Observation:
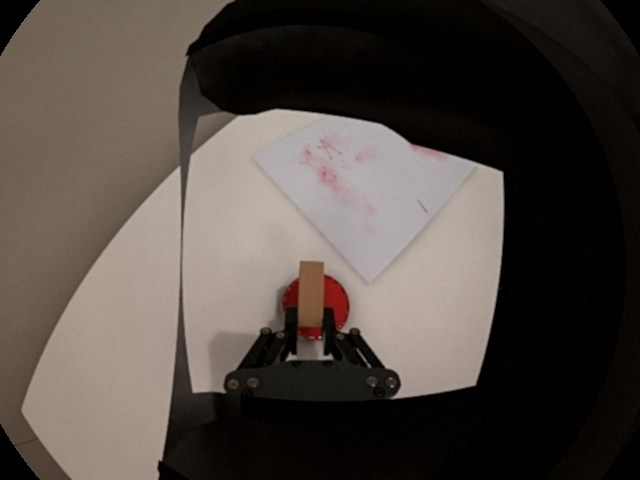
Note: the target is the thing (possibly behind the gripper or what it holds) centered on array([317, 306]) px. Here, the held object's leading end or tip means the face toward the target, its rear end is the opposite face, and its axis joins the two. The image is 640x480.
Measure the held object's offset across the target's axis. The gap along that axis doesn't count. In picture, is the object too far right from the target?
No
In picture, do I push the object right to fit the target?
Yes
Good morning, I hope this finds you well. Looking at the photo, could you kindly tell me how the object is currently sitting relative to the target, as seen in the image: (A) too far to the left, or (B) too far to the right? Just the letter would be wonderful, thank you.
A
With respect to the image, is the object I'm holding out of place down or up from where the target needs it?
up
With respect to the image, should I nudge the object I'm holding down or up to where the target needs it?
down
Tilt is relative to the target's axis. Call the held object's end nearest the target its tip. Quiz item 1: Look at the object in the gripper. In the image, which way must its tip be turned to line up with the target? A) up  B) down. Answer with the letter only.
B
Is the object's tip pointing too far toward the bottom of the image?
No
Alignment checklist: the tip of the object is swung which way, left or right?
right
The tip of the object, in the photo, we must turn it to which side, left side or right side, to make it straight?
left
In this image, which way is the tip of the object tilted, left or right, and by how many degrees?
Right, 5 degrees
